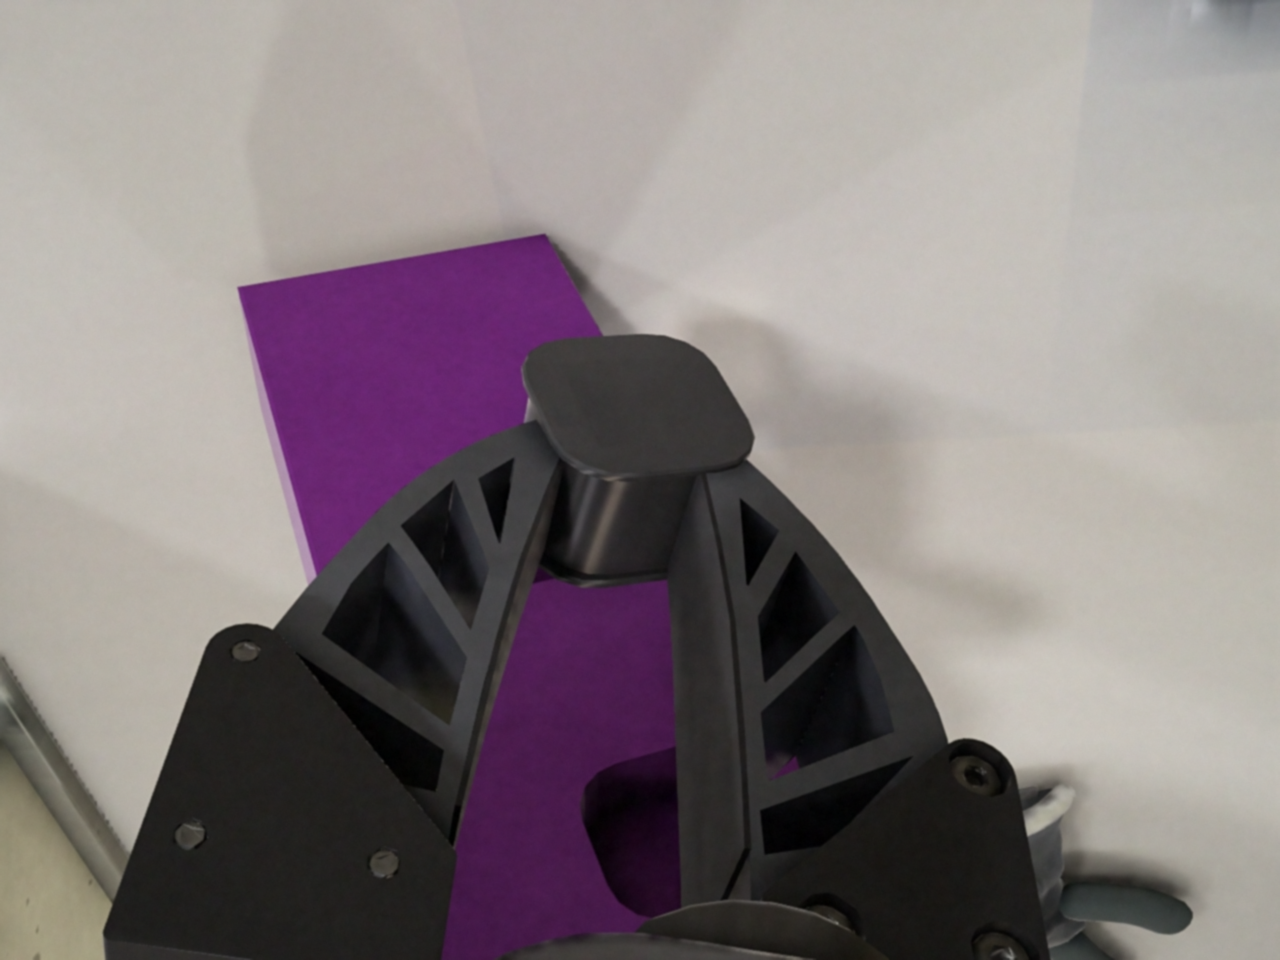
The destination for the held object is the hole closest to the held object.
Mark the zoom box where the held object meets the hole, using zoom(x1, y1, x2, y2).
zoom(260, 220, 1000, 960)
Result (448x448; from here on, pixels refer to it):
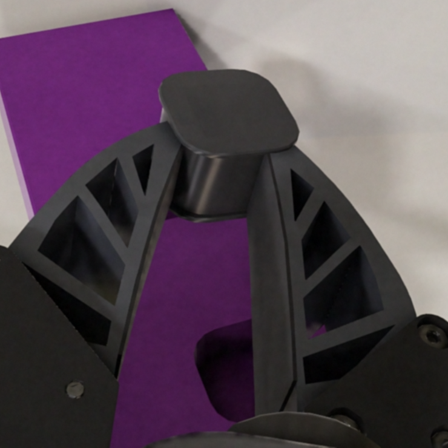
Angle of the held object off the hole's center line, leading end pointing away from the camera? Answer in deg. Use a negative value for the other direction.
-2
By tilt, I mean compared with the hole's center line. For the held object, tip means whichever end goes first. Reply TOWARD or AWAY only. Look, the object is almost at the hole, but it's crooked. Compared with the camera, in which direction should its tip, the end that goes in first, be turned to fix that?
AWAY
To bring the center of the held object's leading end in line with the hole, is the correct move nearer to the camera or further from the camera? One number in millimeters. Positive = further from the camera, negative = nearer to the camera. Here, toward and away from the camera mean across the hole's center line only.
-18
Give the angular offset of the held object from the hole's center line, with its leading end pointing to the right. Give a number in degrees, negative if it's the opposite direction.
-9
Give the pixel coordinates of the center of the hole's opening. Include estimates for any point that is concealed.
(255, 366)
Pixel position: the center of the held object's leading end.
(210, 180)
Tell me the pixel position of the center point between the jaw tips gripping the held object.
(220, 137)
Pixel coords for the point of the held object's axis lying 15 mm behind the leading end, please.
(223, 130)
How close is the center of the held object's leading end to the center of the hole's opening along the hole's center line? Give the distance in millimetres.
46 mm
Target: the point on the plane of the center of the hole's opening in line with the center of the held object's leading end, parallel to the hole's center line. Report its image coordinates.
(207, 305)
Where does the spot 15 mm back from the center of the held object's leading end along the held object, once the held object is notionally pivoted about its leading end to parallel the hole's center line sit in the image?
(212, 130)
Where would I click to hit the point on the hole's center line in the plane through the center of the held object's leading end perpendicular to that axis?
(267, 242)
